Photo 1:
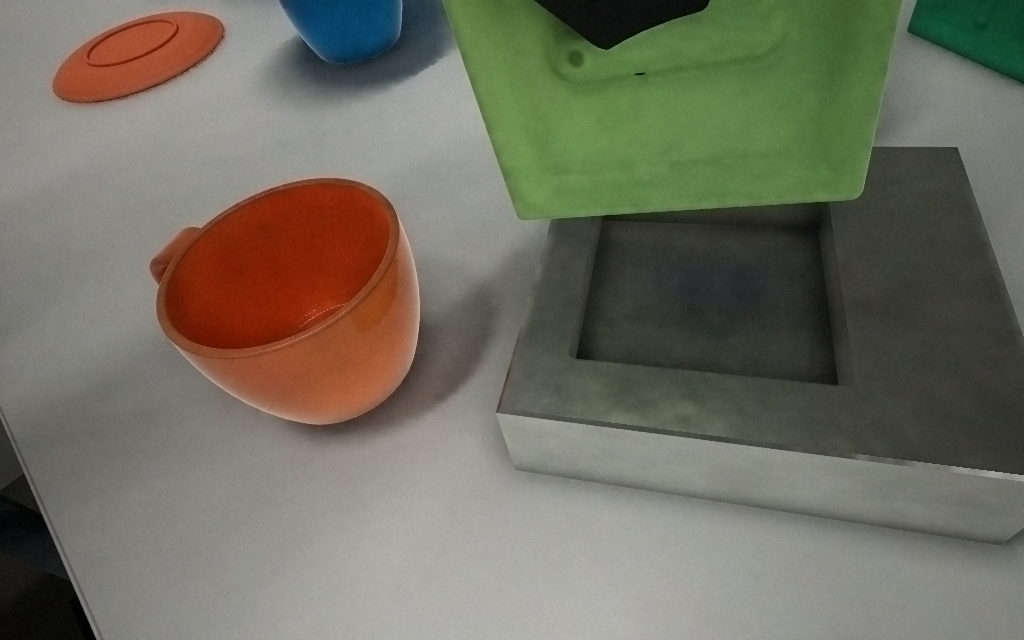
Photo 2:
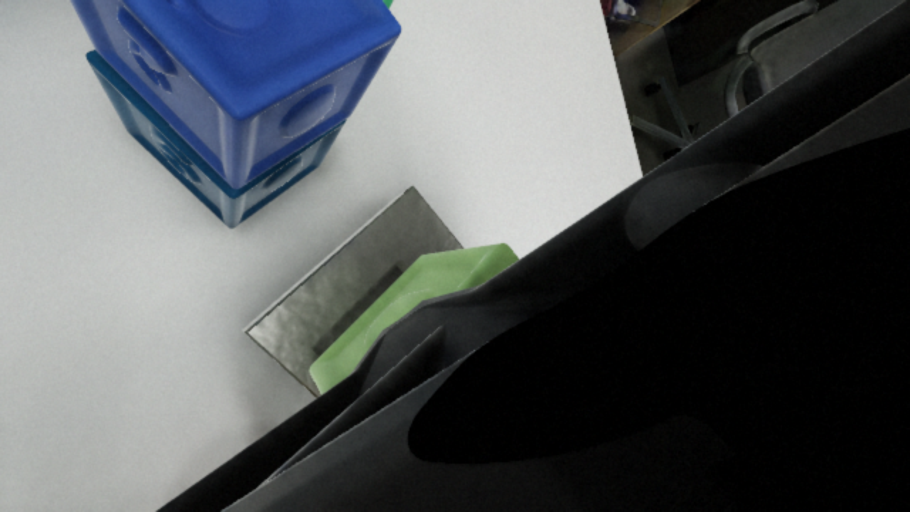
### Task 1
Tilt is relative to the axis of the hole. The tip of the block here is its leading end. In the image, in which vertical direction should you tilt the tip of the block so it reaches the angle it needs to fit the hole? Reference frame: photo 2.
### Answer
Down

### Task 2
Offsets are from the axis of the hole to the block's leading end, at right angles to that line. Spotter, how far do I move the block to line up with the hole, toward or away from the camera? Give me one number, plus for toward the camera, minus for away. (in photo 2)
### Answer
-7.6 mm

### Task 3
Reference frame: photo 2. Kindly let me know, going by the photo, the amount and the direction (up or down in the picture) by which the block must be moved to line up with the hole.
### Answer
Up, 4.9 mm

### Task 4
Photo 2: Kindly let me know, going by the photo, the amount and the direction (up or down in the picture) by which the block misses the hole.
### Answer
Down, 4.9 mm

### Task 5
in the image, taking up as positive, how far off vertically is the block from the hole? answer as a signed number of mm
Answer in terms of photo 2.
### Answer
-4.9 mm

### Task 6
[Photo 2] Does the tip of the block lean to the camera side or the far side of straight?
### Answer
It leans to the far side, by 2.7°.
